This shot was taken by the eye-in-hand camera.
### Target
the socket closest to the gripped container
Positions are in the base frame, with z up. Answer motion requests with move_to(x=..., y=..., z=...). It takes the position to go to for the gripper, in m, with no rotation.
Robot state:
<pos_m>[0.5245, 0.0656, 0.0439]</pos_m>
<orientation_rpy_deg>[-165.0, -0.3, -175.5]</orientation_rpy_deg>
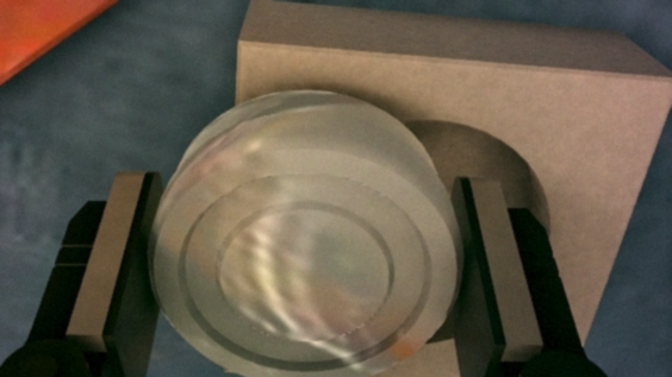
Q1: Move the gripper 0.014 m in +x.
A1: move_to(x=0.5385, y=0.0656, z=0.0439)
